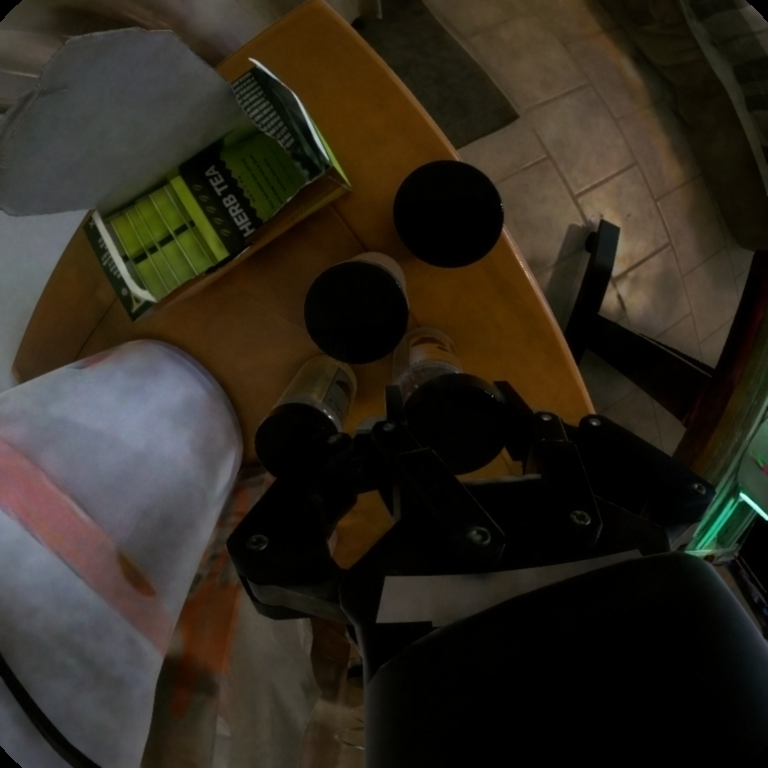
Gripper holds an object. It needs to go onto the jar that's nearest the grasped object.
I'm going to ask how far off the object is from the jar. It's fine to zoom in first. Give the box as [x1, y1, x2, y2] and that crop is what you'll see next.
[320, 300, 510, 490]
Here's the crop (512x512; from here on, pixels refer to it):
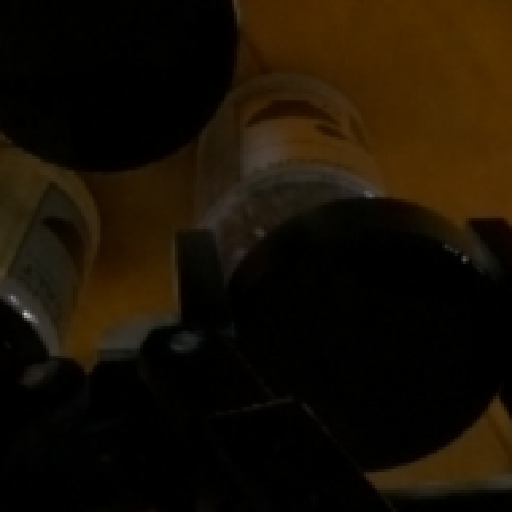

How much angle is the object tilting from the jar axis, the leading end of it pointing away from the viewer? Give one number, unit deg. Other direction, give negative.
-4

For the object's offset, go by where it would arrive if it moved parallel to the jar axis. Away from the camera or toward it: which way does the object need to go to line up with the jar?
away
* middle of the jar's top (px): [303, 285]
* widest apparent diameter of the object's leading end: 279 px
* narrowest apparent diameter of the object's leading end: 231 px
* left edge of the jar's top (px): [189, 307]
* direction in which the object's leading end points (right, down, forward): [0.03, -0.46, 0.89]
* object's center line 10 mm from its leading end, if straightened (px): [366, 354]
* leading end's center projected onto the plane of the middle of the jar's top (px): [342, 253]
